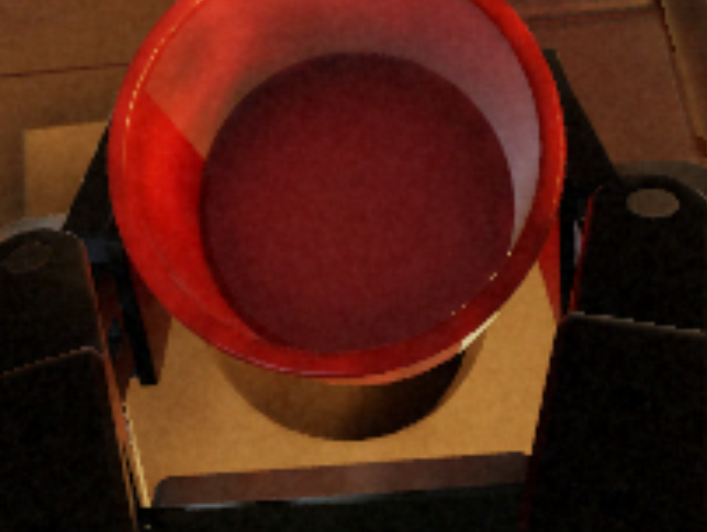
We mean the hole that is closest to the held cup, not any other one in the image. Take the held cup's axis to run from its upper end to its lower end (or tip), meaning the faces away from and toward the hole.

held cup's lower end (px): (354, 204)
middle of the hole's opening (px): (344, 281)
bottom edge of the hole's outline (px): (346, 441)
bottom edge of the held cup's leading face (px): (359, 386)
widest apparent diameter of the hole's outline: 301 px
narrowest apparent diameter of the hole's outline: 291 px
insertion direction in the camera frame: [-0.04, 0.45, 0.89]
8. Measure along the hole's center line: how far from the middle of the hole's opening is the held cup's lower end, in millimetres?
Hard to tell from nearly end-on: probably 32 to 51 mm. A look from the side would help.
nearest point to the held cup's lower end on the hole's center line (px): (363, 227)
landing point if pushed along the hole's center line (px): (336, 262)
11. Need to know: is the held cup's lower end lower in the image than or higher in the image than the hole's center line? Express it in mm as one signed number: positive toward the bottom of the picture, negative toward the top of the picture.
-3
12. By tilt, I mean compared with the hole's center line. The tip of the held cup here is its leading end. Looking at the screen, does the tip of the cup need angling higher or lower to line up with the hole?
Lower
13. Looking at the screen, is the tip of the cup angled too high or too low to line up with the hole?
Too high
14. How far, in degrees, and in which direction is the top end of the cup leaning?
10° to the left
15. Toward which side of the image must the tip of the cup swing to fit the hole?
Left
